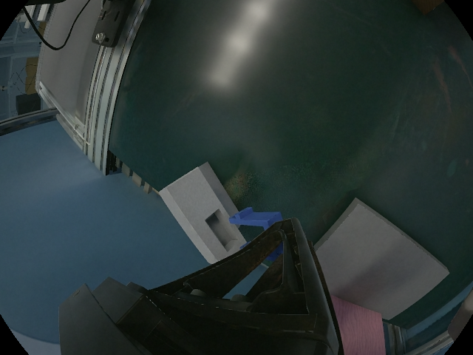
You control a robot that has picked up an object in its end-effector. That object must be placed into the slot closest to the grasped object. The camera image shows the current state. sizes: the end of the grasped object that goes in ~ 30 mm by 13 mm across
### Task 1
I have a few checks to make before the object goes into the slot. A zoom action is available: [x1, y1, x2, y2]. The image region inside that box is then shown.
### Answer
[200, 170, 300, 270]
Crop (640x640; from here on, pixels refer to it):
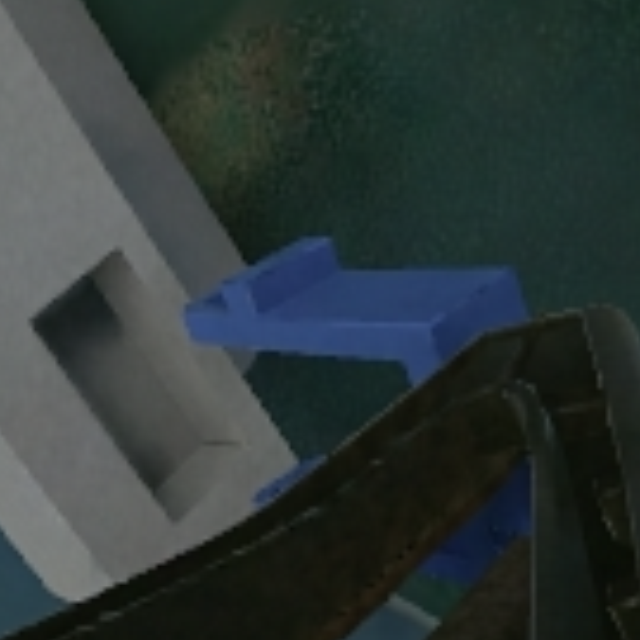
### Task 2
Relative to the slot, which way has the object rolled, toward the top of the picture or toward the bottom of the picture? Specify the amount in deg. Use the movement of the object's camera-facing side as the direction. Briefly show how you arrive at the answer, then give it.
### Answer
Across its leading end, its midline runs from (211, 290) to (289, 503)
Matched to the slot, that would run from (191, 304) to (307, 487)
So it's rolled about 13° toward the top of the picture
Answer: 13° up
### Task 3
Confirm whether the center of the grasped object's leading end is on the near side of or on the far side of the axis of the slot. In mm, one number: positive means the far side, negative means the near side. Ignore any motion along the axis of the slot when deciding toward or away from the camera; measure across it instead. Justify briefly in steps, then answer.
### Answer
Leading end at (251, 400), slot at (146, 388)
Gap along the axis ≈ 7.1 mm
Pushed straight in, it lands at (218, 399)
Its miss has a component of 72.9 px to the far side
Scale that way ≈ 6.69 px/mm
Offset = 72.9 / 6.69 = 10.9 mm
Answer: 10.9
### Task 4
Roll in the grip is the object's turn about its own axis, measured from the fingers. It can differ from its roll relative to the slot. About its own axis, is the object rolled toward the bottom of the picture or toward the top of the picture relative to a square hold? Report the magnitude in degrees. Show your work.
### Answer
Across its leading end, its midline runs from (211, 290) to (289, 503)
Square in the fingers, that would run from (191, 304) to (307, 487)
So it's rolled about 13° toward the top of the picture
Answer: 13° up
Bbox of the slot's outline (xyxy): [27, 245, 253, 526]
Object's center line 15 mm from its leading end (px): (328, 411)
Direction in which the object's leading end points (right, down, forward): [-0.57, 0.15, 0.81]
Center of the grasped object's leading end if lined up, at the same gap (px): (177, 389)
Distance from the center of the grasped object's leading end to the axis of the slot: 11.0 mm
